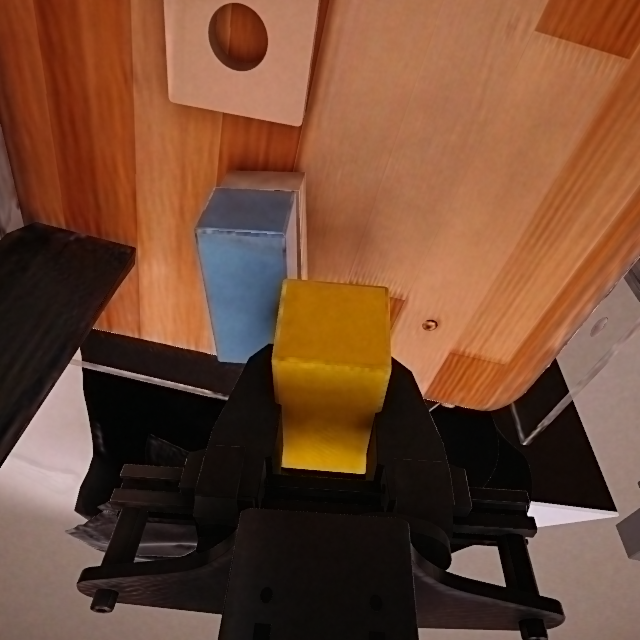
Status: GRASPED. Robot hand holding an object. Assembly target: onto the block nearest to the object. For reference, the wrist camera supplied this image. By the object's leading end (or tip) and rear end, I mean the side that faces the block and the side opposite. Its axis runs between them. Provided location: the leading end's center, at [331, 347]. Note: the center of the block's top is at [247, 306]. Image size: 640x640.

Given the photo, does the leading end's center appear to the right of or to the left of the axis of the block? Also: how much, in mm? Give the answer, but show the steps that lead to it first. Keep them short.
Leading end at [331, 347], block at [247, 306]
Gap along the axis ≈ 16.3 mm
Pushed straight on, it lands at [333, 313]
Its miss has a component of 86.6 px to the right
Scale that way ≈ 2.9 px/mm
Offset = 86.6 / 2.9 = 29.9 mm
Final answer: 29.9 mm right
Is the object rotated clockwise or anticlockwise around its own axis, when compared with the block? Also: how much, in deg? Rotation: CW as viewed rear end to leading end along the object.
1 degree clockwise
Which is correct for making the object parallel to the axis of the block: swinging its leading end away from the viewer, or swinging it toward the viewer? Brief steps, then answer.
If it were straight, the object would be seen about 46° from end-on
It's seen about 52° from end-on
Its rear end leans 52 - 46 = 6° away from the viewer, so its leading end points toward the viewer
Final answer: Away
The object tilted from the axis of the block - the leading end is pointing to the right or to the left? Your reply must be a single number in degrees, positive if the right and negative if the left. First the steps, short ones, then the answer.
Leading end at [331, 347]
20 mm back along its center line: [327, 401]
If it were straight, that would be at [327, 397]
The difference has a component of 1.5 px to the right
At about 3.43 px/mm, that's 1.5 / 3.43 = 0.4 mm
Its rear end leans asin(0.4 / 20) = 1° that way, so its leading end points to the left
Final answer: -1
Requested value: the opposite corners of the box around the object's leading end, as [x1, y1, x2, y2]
[283, 276, 389, 400]
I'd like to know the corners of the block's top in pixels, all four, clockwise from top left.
[191, 228], [286, 233], [290, 368], [216, 363]
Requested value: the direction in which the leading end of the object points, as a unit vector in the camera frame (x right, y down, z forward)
[0.07, -0.75, 0.66]
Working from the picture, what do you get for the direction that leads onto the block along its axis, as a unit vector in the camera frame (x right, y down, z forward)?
[0.07, -0.67, 0.74]
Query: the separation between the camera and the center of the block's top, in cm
16.7 cm
